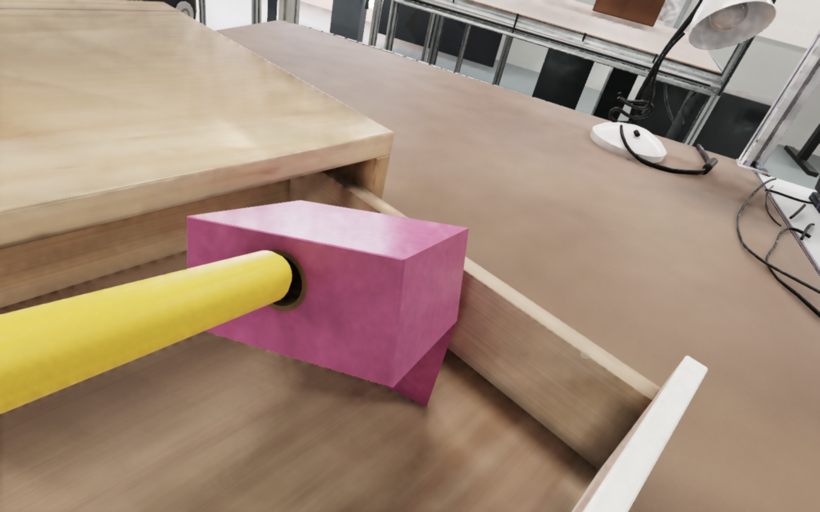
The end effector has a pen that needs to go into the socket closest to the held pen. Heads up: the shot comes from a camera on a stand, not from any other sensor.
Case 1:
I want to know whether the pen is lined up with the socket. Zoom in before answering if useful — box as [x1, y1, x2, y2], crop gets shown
[90, 130, 340, 380]
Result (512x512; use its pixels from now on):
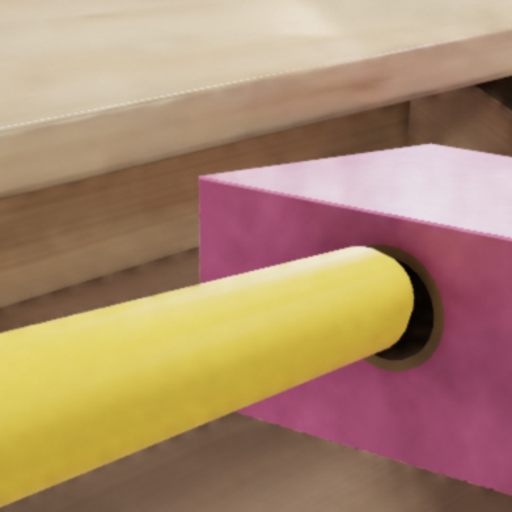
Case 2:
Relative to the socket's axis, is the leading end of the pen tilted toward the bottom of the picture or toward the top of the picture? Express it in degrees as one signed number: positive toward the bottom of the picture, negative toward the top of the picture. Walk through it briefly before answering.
Leading end at (378,293)
50 mm back along its center line: (39,405)
If it were straight, that would be at (38,411)
The difference has a component of 5.3 px toward the top of the picture
At about 10.85 px/mm, that's 5.3 / 10.85 = 0.5 mm
Its tail end leans asin(0.5 / 50) = 1° that way, so its leading end points toward the bottom of the picture
So: 1
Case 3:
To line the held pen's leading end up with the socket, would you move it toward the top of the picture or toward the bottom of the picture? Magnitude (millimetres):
2.4 mm down
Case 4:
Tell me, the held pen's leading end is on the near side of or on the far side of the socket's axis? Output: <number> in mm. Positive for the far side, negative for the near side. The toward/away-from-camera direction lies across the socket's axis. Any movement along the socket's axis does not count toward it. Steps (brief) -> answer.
Leading end at (378,293), socket at (387,309)
Gap along the axis ≈ 3.9 mm
Pushed straight in, it lands at (396,287)
Its miss has a component of 15.5 px to the near side
Scale that way ≈ 5.62 px/mm
Offset = 15.5 / 5.62 = 2.8 mm
So: -2.8
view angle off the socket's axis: 40°
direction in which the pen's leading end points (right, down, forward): [0.37, -0.17, 0.91]
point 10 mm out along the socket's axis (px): (341,326)
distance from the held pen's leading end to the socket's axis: 3.7 mm
